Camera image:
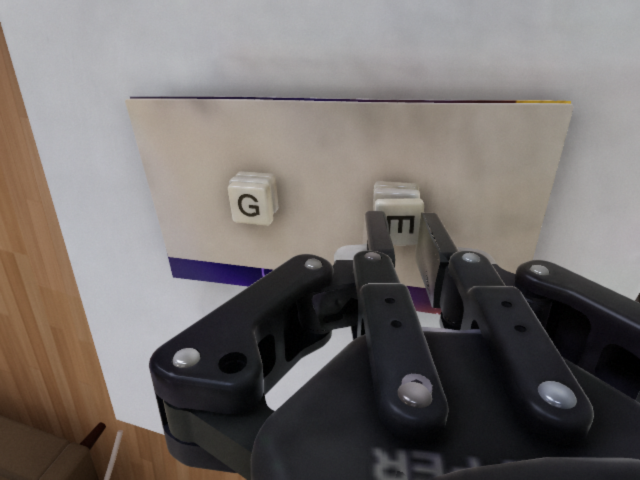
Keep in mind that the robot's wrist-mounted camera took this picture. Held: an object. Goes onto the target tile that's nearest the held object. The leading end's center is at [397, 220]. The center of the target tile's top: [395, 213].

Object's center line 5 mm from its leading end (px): [399, 225]
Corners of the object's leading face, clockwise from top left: [374, 198], [422, 198], [419, 240], [373, 241]
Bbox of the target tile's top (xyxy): [372, 191, 419, 235]
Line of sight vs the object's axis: 25°
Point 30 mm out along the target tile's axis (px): [385, 249]
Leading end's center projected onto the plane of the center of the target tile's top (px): [399, 212]
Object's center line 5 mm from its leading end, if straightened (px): [396, 225]
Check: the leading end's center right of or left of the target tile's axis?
Right
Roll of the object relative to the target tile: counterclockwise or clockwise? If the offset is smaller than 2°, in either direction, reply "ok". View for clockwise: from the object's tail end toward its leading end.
ok
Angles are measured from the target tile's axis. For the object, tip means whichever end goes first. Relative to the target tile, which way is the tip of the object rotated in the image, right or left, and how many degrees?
Left, 12 degrees
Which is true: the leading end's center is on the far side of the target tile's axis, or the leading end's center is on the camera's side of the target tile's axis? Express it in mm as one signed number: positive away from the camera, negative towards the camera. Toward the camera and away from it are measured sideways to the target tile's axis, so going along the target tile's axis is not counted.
-0.9
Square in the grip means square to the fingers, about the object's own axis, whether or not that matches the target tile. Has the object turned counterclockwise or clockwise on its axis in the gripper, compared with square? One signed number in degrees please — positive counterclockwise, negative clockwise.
2
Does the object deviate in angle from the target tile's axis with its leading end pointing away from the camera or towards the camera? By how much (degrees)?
7° away
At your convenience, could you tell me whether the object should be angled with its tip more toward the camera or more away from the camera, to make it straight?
Toward
